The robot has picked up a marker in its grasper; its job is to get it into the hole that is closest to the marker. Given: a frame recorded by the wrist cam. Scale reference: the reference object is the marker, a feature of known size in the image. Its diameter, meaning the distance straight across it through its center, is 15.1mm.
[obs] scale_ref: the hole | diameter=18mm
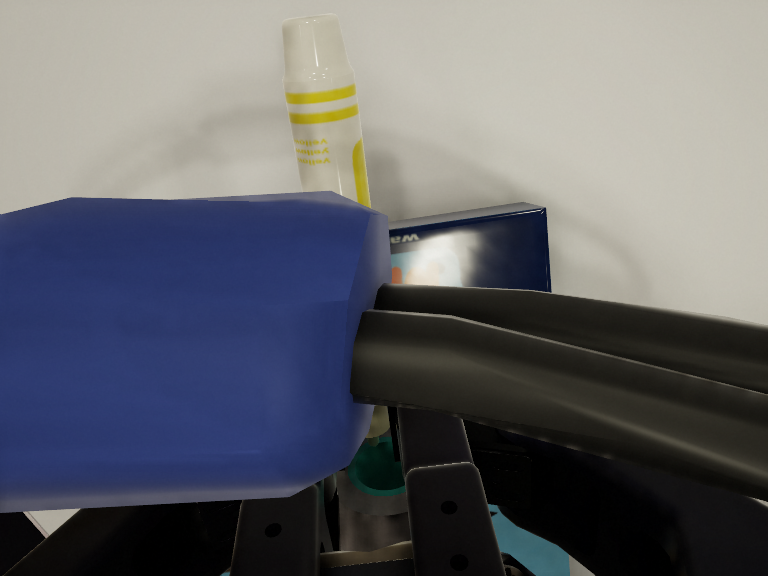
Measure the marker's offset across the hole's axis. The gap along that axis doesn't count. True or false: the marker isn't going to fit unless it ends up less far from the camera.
True
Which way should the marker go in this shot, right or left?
It should go right.
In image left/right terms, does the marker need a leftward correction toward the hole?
No
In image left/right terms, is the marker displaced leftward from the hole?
Yes
